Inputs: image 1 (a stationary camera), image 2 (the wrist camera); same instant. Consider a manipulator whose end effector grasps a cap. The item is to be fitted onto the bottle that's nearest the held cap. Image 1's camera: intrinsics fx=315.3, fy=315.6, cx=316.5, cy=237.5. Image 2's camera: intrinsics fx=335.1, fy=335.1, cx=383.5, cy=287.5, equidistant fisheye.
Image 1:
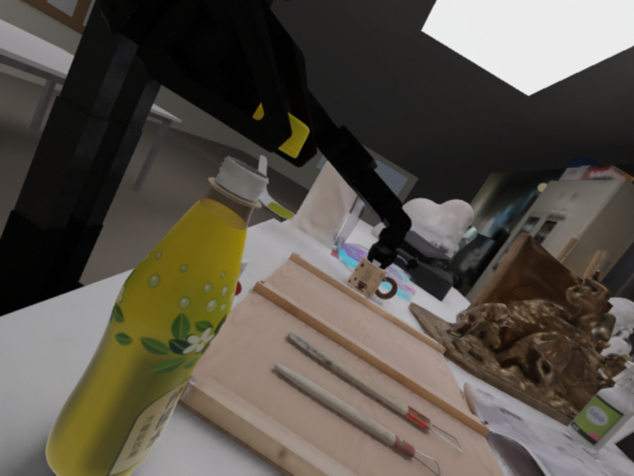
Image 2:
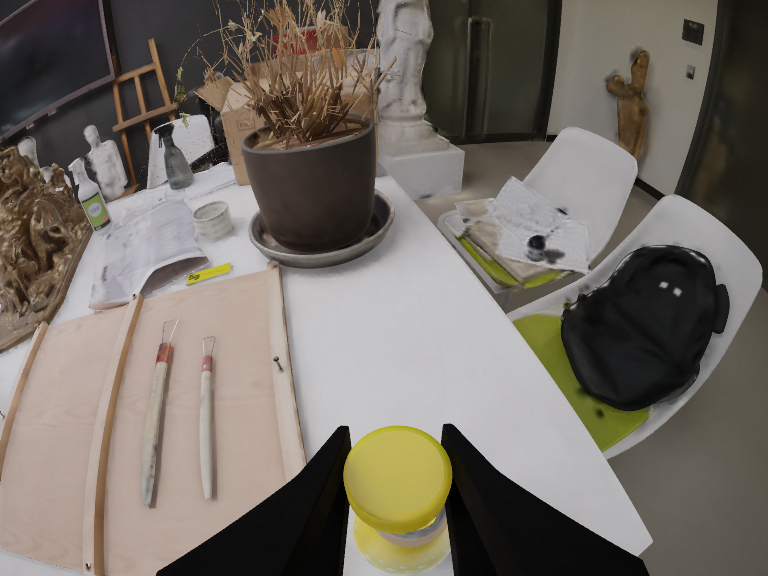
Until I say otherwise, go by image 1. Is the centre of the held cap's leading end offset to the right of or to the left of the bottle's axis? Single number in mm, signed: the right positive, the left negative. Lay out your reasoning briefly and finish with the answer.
Leading end at [271, 143], bottle at [248, 167]
Gap along the axis ≈ 17.4 mm
Pushed straight on, it lands at [256, 171]
Its miss has a component of 9.1 px to the right
Scale that way ≈ 1.87 px/mm
Offset = 9.1 / 1.87 = 4.9 mm
So: 4.9
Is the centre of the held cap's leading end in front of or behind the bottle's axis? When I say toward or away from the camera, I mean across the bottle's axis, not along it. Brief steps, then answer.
Leading end at [271, 143], bottle at [248, 167]
Gap along the axis ≈ 17.4 mm
Pushed straight on, it lands at [256, 171]
Its miss has a component of 0.6 px away from the viewer
Scale that way ≈ 0.19 px/mm
Offset = 0.6 / 0.19 = 3.2 mm
So: behind
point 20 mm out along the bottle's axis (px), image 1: [265, 134]
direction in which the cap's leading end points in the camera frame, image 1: [-0.52, 0.83, 0.20]
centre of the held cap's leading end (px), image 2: [397, 487]
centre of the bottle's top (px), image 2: [412, 502]
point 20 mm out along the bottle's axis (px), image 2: [415, 491]
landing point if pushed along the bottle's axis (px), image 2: [396, 497]
